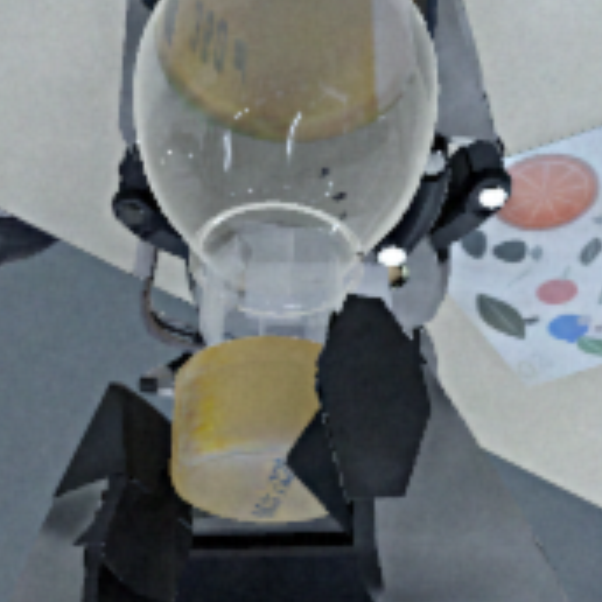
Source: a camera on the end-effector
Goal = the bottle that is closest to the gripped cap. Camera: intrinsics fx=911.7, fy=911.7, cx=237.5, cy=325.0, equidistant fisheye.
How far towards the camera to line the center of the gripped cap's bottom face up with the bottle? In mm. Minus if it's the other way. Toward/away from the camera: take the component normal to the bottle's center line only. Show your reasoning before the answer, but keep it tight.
Leading end at [271, 386], bottle at [272, 340]
Gap along the axis ≈ 11.1 mm
Pushed straight on, it lands at [273, 325]
Its miss has a component of 15.0 px nearer to the camera
Scale that way ≈ 3.49 px/mm
Offset = 15.0 / 3.49 = 4.3 mm
Answer: -4.3

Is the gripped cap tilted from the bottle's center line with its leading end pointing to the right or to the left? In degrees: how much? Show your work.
Leading end at [271, 386]
10 mm back along its center line: [270, 445]
If it were straight, that would be at [268, 444]
The difference has a component of 1.7 px to the right
At about 6.85 px/mm, that's 1.7 / 6.85 = 0.2 mm
Its tail end leans asin(0.2 / 10) = 1° that way, so its leading end points to the left
Answer: left, 1°
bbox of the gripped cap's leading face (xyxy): [175, 333, 366, 429]
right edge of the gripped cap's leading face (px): [367, 387]
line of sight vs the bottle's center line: 56°
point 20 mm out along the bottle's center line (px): [267, 451]
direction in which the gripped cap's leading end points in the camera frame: [0.03, -0.83, 0.55]
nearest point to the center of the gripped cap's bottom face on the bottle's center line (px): [269, 400]
